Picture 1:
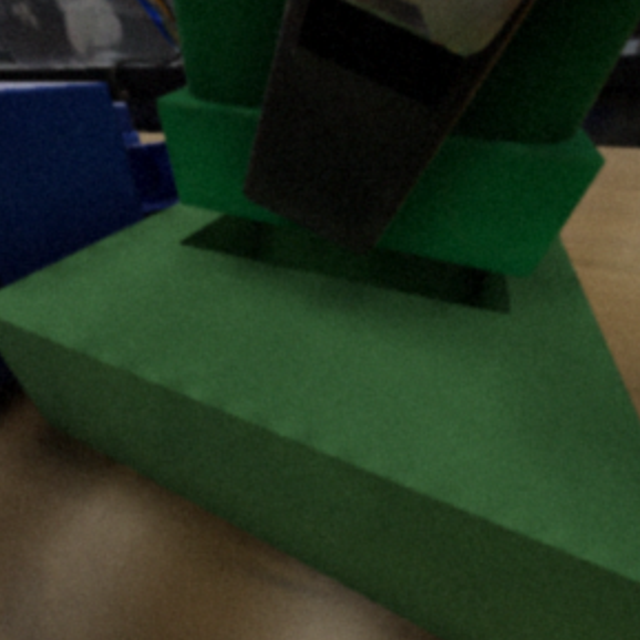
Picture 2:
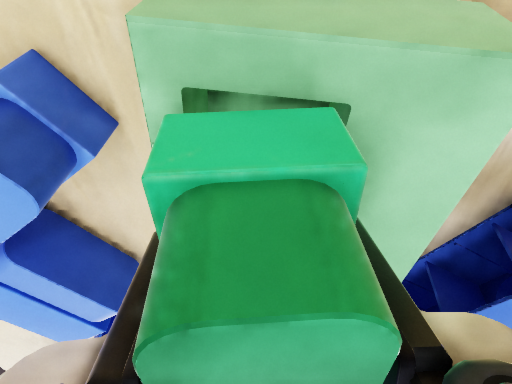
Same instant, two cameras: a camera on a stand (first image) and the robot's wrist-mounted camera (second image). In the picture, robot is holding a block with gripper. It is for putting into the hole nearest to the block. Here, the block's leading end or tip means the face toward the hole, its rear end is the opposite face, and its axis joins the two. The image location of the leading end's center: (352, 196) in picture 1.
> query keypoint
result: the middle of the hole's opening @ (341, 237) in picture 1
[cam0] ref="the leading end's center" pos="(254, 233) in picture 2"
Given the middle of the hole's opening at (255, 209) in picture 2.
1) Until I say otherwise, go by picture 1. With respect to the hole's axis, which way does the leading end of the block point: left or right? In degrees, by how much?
left, 4°
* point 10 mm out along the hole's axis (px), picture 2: (251, 239)
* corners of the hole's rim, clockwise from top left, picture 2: (180, 86), (352, 104), (300, 281), (199, 269)
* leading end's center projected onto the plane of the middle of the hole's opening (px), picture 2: (257, 204)
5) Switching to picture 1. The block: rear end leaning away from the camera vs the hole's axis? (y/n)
no
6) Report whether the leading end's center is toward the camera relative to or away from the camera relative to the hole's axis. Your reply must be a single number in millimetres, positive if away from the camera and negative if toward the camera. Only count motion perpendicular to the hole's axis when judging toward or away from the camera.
-1
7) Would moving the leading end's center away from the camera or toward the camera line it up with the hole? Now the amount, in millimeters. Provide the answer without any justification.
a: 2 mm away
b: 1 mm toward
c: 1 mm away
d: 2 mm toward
c
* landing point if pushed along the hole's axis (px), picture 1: (349, 239)
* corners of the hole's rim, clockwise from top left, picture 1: (176, 243), (253, 196), (501, 230), (511, 315)
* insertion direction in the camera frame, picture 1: [0.02, 0.84, 0.54]
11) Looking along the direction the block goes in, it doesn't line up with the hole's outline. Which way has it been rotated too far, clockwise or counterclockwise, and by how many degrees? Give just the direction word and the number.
counterclockwise 5
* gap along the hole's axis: 10 mm
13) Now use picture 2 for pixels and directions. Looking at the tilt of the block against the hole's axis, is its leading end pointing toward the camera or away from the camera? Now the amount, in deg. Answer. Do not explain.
away, 6°
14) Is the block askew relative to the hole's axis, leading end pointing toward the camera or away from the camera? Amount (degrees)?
away, 6°
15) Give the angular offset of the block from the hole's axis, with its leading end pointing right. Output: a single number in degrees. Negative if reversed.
-8
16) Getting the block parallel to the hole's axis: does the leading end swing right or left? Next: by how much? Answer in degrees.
right, 8°
